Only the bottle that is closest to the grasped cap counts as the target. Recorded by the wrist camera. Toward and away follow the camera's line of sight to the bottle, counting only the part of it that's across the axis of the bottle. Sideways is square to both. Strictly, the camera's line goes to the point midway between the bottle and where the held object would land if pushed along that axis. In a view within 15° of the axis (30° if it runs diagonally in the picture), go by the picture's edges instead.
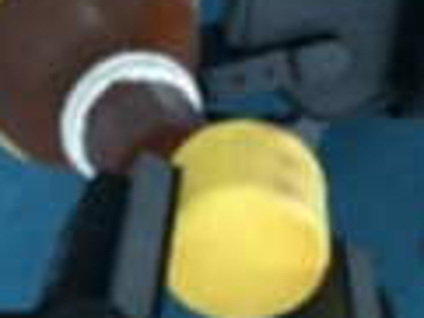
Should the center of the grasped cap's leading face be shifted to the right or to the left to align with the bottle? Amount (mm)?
Left, 9.3 mm

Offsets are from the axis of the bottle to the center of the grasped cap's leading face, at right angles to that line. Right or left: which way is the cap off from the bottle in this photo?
It's off to the right.

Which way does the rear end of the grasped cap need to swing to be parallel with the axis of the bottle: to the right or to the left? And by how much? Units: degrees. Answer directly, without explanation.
Right, 22°

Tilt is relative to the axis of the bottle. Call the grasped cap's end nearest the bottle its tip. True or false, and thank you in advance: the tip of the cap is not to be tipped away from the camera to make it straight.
True

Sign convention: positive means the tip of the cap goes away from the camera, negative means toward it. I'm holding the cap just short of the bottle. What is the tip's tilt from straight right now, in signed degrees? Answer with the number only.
14
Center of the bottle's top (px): (167, 173)
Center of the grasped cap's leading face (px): (241, 190)
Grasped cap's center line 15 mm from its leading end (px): (239, 243)
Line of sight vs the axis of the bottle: 41°
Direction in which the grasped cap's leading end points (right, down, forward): [0.07, -0.63, 0.78]
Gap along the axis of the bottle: 12.2 mm
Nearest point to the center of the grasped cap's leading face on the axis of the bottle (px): (191, 210)
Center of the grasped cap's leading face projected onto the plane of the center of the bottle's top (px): (214, 154)
